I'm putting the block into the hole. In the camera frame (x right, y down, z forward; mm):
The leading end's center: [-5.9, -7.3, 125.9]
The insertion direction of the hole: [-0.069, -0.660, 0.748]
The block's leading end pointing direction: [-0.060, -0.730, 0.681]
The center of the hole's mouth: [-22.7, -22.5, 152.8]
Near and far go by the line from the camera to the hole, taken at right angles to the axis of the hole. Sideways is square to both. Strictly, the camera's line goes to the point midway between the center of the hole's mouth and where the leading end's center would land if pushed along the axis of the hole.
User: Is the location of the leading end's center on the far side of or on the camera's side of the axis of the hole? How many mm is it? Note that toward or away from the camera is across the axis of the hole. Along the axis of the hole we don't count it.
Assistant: 7 mm to the camera's side
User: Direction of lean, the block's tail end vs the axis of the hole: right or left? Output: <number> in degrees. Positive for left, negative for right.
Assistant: 0
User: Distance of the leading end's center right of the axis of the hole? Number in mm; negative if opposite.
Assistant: +14
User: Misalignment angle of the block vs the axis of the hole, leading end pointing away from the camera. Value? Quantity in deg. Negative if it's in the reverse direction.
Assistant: -6
